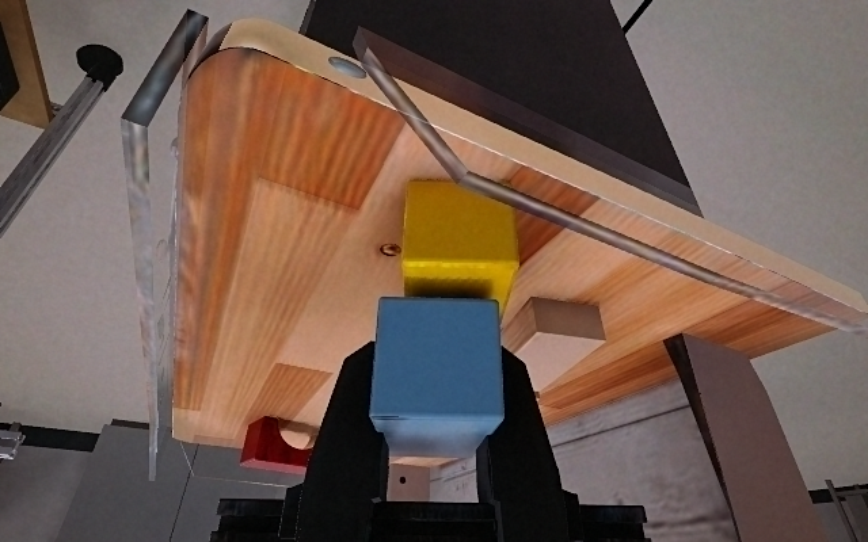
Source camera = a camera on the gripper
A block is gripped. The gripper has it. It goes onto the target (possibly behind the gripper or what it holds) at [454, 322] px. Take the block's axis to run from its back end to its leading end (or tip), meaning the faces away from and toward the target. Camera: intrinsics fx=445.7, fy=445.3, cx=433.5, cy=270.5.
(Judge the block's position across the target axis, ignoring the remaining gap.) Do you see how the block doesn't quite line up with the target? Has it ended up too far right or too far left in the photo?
It's ended up too far left.
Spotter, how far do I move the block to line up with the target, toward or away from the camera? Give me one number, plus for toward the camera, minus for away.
+5.1 mm
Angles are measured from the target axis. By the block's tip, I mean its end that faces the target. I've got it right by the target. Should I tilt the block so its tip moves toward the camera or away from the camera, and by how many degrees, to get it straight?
Tip away from the camera, 4°
